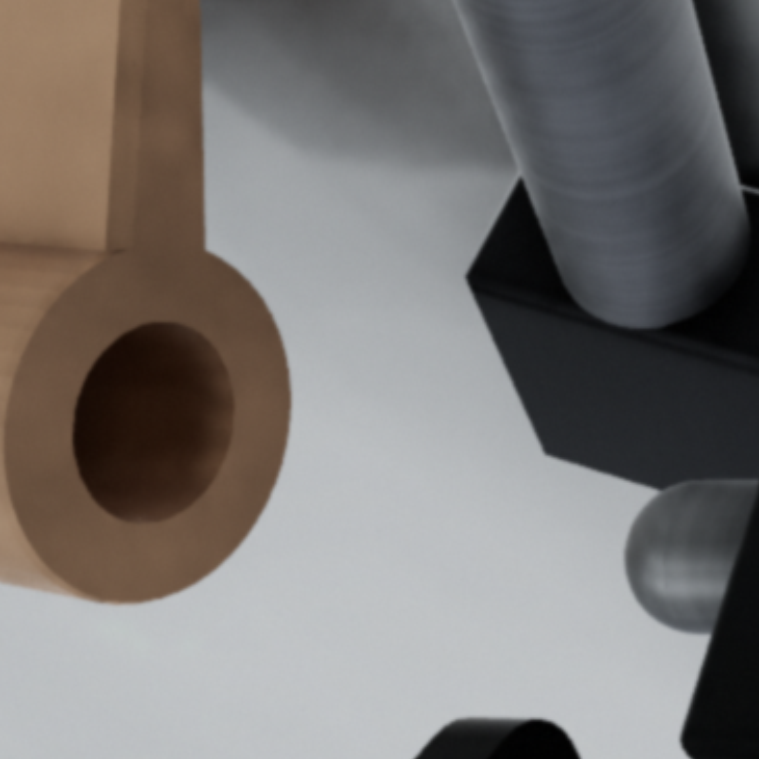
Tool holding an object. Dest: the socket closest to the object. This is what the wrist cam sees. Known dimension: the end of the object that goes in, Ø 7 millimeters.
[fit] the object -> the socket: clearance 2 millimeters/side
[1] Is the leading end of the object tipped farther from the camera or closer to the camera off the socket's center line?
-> closer
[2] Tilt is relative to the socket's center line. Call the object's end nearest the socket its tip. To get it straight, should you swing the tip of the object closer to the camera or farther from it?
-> farther
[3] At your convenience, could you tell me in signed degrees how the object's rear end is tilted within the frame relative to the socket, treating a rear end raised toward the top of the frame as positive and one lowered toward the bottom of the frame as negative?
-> +7°
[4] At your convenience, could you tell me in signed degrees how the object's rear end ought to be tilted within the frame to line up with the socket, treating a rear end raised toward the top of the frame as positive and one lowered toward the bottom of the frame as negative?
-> -7°
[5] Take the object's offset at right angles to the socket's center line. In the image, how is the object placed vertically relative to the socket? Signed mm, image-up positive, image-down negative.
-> -3.0 mm
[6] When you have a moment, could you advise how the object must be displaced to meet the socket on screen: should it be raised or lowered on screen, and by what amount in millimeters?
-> Raised, 3.0 mm
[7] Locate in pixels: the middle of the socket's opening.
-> (156, 422)
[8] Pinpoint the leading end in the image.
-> (637, 556)
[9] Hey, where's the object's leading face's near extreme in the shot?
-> (602, 551)
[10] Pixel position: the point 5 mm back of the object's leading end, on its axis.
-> (729, 557)
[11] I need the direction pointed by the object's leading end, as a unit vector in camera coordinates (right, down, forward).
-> [-0.89, 0.06, 0.45]
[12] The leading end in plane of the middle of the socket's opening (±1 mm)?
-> no
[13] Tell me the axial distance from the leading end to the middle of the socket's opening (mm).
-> 33.9
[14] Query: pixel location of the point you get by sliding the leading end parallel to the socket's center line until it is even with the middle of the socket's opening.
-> (143, 478)
